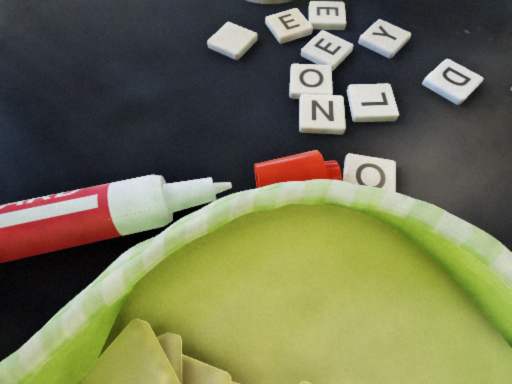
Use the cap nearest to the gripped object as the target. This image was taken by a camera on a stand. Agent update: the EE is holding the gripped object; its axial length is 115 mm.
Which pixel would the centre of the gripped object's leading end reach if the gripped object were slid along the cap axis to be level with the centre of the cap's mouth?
(257, 180)

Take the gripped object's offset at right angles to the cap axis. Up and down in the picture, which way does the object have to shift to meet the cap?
Down

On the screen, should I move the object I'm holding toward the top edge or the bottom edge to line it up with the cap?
bottom

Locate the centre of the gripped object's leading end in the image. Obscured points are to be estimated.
(231, 184)

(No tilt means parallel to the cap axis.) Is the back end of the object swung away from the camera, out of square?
No

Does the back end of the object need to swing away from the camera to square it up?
Yes

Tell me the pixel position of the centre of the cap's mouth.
(258, 186)

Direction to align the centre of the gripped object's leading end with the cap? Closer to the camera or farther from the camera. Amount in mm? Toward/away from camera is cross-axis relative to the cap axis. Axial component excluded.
Unclear from this view: somewhere between 14.0 mm closer and 7.0 mm farther. I'd look again from closer, or from another side.

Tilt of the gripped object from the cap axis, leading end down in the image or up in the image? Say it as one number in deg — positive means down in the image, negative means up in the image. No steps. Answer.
-2

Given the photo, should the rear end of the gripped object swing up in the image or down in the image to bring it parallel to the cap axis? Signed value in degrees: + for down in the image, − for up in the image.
-2

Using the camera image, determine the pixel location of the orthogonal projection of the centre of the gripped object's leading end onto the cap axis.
(232, 191)

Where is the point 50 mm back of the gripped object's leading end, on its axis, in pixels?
(81, 216)

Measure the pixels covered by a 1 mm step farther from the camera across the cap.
0.2

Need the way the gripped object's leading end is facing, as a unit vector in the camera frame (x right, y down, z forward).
[0.97, -0.21, 0.13]

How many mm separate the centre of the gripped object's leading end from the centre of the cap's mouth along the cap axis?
9.0 mm
